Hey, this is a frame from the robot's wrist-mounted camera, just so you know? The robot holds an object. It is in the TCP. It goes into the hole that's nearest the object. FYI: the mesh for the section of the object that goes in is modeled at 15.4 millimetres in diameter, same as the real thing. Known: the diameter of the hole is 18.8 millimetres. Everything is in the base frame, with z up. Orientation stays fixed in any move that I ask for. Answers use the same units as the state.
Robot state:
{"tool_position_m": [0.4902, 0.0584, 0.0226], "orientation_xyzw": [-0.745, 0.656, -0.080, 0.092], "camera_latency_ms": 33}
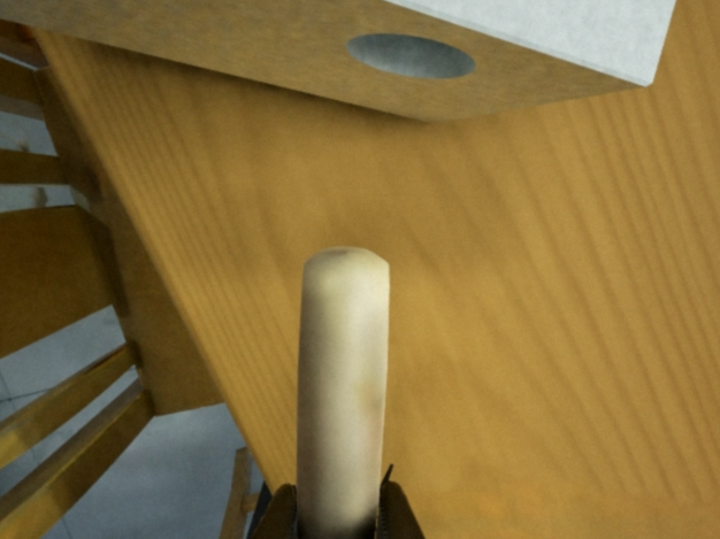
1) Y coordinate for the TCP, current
0.0584
